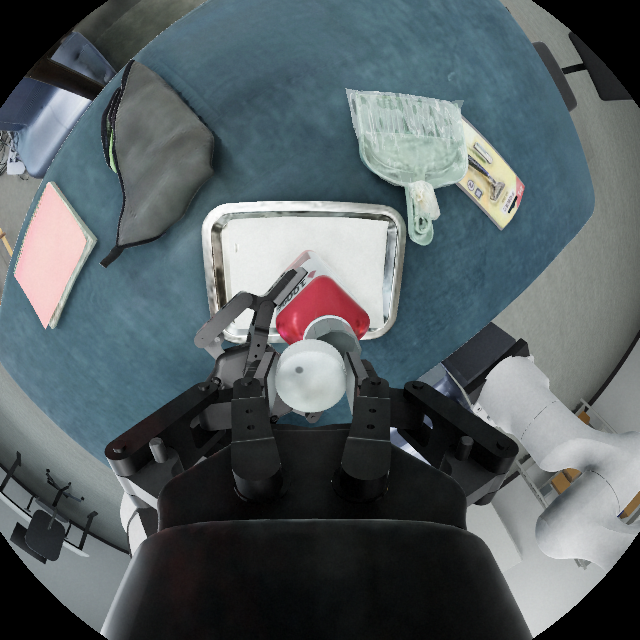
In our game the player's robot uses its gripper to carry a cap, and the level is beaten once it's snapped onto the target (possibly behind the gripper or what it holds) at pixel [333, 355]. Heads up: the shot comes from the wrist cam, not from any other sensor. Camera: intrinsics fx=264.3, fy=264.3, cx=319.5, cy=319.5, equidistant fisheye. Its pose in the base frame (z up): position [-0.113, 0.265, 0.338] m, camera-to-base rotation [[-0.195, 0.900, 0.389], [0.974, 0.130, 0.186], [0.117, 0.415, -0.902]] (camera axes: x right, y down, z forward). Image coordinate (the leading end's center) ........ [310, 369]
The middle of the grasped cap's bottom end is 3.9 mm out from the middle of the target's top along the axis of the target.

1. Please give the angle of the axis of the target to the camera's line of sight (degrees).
34

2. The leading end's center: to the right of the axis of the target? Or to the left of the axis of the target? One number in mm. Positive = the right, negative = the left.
-15.7

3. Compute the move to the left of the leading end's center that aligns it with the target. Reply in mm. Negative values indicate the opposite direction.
-15.7

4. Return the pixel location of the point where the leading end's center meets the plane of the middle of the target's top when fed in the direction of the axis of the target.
[310, 365]

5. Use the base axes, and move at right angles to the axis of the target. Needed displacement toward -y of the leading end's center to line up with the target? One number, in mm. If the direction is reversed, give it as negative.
-13.0

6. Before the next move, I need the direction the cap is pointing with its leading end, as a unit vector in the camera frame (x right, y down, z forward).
[-0.05, -0.31, 0.95]

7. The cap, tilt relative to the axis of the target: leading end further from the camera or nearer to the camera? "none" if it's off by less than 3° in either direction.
further

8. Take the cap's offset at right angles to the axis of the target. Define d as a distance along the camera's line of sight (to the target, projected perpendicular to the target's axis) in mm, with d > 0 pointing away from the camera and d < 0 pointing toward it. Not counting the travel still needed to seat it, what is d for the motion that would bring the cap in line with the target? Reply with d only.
-4.2

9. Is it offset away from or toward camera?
Away

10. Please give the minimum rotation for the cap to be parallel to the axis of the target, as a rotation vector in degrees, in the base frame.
[-5, 6, 0]

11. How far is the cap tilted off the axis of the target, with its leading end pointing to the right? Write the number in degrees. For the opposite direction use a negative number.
+3

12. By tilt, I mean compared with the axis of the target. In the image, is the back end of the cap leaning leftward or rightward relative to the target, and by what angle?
Leftward, 3°

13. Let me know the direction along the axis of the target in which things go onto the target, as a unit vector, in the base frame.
[0.00, 0.00, -1.00]

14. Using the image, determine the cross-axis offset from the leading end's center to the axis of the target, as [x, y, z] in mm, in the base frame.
[-9.7, 13.0, 0.0]

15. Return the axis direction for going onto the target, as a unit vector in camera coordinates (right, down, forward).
[-0.12, -0.42, 0.90]
